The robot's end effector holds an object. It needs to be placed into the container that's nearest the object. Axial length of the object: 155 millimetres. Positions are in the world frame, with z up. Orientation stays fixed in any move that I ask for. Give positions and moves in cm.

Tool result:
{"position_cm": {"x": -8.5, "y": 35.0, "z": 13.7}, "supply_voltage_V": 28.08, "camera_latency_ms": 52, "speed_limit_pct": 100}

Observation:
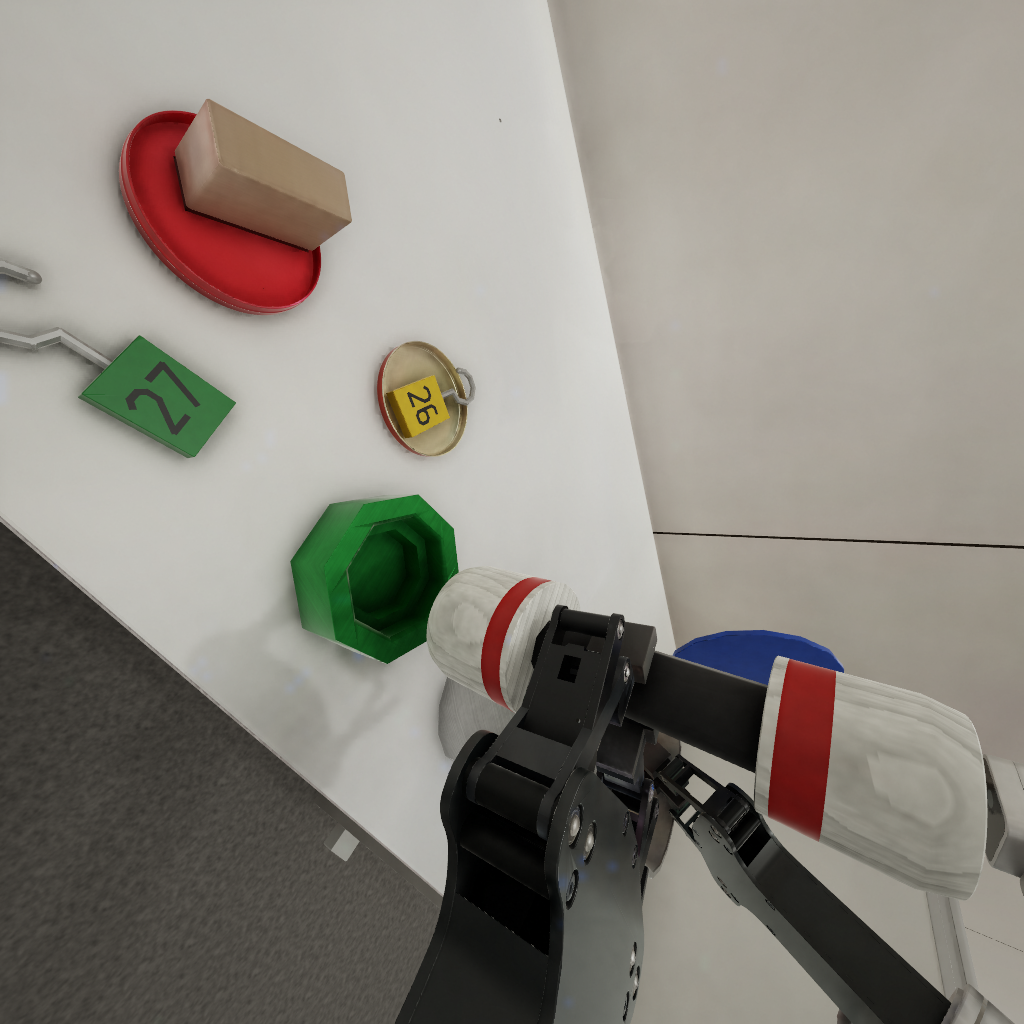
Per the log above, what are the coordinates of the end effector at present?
{"x": -8.5, "y": 35.0, "z": 13.7}

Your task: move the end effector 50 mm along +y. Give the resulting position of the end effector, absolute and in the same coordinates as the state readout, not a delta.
{"x": -8.5, "y": 40.0, "z": 13.7}

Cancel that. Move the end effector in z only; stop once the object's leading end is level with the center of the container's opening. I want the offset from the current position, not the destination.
{"x": 0.0, "y": 0.0, "z": -3.0}

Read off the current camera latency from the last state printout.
52 ms
